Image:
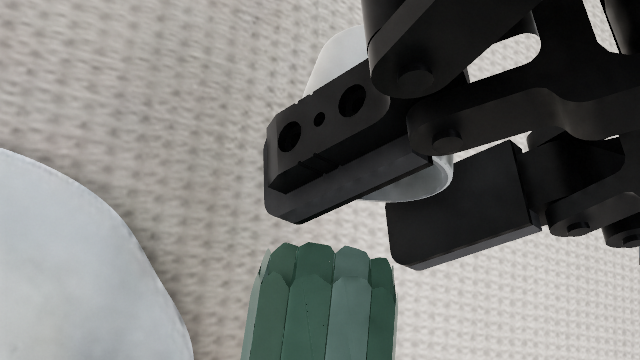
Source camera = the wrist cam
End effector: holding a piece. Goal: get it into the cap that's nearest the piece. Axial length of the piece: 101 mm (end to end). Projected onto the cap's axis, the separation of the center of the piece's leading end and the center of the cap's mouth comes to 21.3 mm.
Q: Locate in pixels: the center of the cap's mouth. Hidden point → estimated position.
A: (369, 175)
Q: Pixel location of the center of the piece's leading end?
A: (329, 260)
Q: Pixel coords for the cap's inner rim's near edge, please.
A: (374, 145)
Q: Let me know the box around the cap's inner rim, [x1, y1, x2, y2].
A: [298, 145, 443, 199]
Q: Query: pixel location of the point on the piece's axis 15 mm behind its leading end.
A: (322, 326)
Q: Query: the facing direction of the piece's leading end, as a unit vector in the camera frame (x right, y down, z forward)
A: [0.11, -0.92, 0.38]
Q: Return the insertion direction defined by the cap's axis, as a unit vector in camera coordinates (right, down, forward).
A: [0.11, -0.93, 0.36]
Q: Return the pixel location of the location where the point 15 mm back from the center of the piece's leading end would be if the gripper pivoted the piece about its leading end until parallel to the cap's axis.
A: (322, 327)
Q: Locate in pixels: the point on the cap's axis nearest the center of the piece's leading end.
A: (362, 262)
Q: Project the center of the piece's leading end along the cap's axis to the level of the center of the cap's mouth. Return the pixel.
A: (338, 175)
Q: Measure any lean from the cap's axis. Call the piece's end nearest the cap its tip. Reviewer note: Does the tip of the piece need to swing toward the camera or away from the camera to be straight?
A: The tip needs to swing 2° toward the camera.
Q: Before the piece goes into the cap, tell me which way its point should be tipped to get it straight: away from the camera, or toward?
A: Toward
